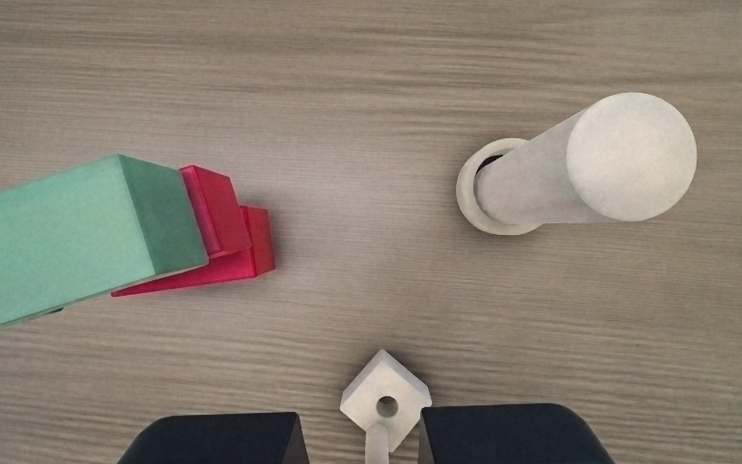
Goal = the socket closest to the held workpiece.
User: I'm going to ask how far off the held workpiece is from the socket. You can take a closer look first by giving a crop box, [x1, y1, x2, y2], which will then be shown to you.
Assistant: [340, 364, 440, 464]
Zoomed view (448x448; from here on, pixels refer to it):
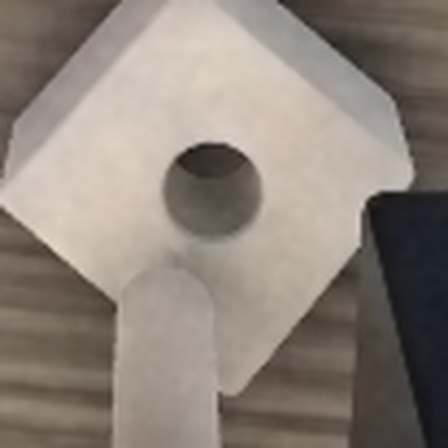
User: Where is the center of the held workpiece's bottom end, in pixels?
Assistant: [164, 309]
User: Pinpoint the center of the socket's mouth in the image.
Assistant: [212, 194]
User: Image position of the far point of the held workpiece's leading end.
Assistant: [164, 353]
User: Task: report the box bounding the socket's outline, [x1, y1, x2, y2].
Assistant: [163, 144, 262, 242]
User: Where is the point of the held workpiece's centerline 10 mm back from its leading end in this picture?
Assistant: [165, 380]
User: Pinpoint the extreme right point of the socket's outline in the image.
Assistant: [262, 194]
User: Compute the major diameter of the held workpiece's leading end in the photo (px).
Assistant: 95
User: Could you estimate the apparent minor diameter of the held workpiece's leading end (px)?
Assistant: 89
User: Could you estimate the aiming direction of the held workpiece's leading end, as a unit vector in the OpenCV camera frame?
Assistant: [0.01, -0.10, 0.99]
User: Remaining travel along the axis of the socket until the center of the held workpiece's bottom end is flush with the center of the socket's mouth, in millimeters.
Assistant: 3.2 mm
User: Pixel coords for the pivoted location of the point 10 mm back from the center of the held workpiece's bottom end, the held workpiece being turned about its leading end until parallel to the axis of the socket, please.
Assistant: [163, 371]
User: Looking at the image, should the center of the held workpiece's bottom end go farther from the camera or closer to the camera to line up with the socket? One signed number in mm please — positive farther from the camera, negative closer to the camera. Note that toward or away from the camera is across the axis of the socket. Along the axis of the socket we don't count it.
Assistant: -9.4
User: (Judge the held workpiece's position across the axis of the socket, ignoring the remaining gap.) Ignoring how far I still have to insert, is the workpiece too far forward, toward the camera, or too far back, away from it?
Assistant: It's too far back.
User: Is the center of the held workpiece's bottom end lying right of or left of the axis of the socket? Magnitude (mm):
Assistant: 4.7 mm left
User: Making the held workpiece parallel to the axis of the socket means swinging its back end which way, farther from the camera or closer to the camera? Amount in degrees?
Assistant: 5° closer
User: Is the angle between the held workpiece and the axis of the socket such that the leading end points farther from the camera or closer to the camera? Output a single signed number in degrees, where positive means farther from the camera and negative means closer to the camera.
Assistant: -5
